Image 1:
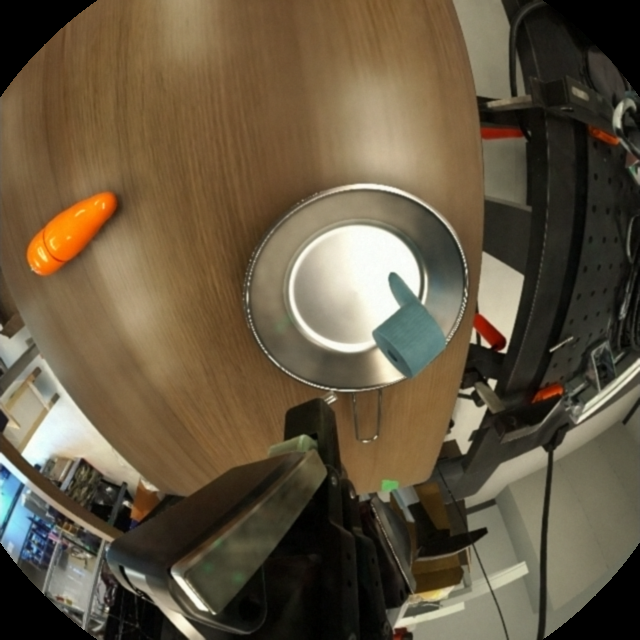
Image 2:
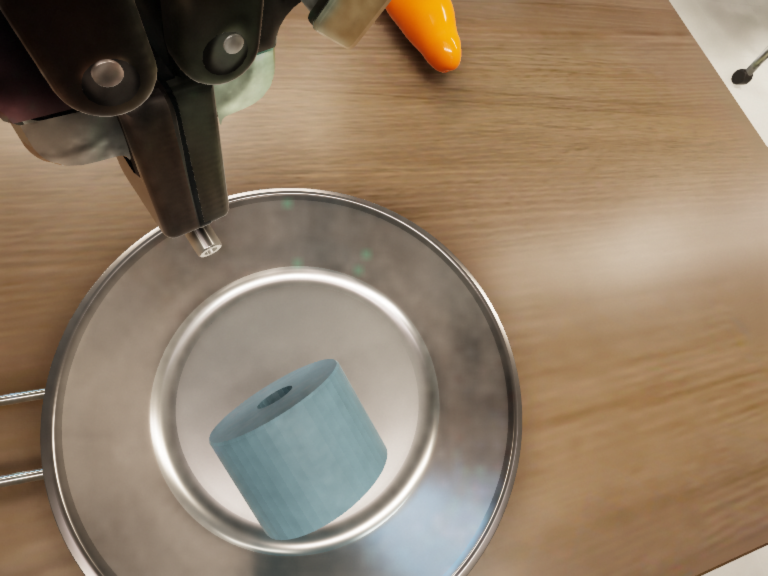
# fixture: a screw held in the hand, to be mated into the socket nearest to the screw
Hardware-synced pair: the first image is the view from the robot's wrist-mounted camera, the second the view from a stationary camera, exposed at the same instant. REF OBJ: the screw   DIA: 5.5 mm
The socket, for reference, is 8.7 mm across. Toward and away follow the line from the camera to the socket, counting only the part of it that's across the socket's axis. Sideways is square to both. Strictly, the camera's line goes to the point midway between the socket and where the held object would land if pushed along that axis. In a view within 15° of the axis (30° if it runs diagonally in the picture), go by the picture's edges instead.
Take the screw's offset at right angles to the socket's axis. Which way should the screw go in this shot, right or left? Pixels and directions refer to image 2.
It should go left.
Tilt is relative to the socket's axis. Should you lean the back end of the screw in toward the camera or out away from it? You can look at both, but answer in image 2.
toward
